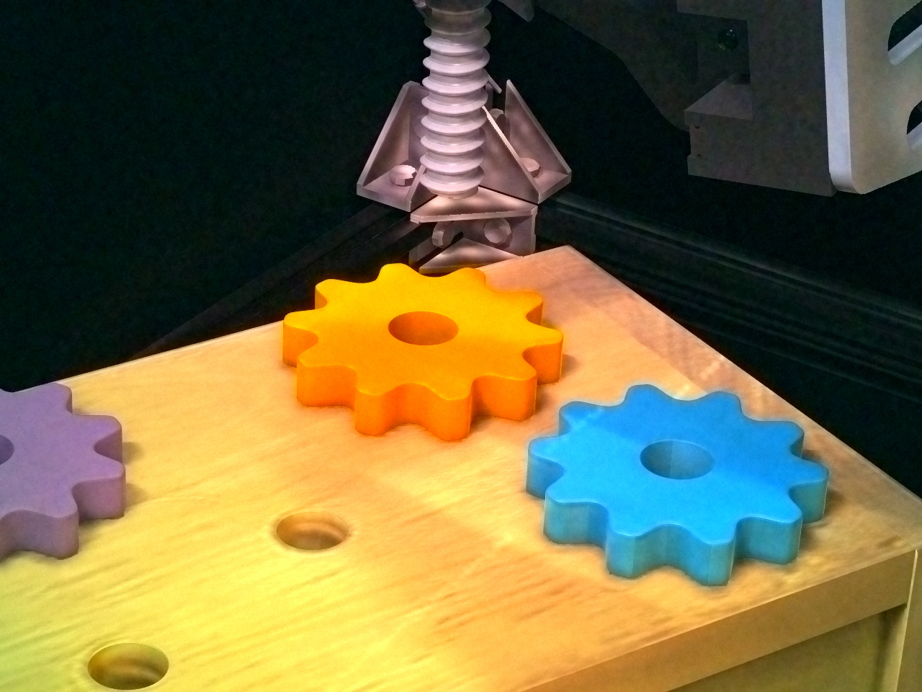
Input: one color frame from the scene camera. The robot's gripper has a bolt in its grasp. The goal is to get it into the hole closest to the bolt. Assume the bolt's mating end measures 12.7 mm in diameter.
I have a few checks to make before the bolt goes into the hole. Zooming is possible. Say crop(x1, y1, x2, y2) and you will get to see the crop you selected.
crop(260, 70, 790, 600)
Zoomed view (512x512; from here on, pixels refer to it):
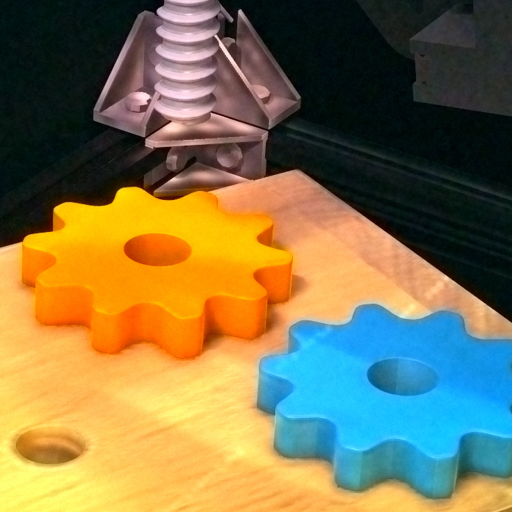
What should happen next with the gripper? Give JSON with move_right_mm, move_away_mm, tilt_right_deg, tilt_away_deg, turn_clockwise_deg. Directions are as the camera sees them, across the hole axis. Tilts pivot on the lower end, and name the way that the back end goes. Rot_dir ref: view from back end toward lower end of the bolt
{"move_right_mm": -3.7, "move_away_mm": 0.4, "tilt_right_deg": 0, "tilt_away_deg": 1, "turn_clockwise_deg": 0}
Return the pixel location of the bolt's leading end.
[182, 114]
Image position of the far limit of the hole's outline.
[158, 232]
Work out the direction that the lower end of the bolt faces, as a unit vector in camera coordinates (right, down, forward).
[-0.04, 0.86, 0.51]
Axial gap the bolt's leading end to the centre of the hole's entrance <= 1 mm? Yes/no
no
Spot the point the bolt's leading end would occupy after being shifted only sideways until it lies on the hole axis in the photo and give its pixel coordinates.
[163, 112]
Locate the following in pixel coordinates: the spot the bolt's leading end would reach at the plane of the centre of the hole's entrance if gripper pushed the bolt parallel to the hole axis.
[176, 250]
